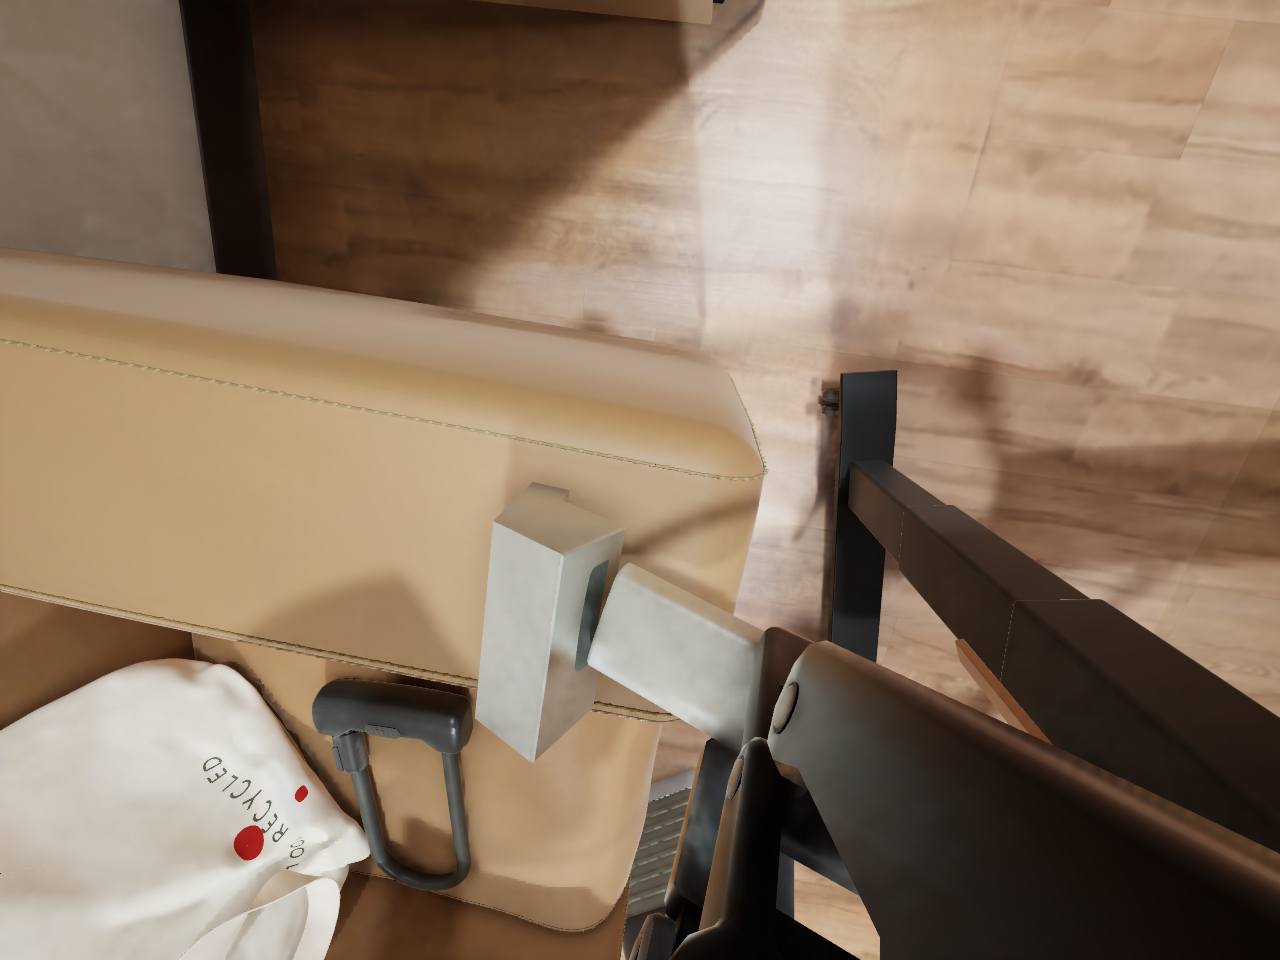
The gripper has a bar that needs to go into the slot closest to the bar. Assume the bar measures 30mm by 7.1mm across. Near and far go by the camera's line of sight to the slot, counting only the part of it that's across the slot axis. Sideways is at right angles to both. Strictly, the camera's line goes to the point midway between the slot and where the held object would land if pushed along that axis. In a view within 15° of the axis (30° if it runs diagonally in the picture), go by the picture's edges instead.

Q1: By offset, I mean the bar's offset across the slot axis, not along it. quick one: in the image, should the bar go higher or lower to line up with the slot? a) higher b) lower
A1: b
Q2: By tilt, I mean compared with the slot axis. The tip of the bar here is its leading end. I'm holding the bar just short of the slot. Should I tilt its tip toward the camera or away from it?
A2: Away from the camera.
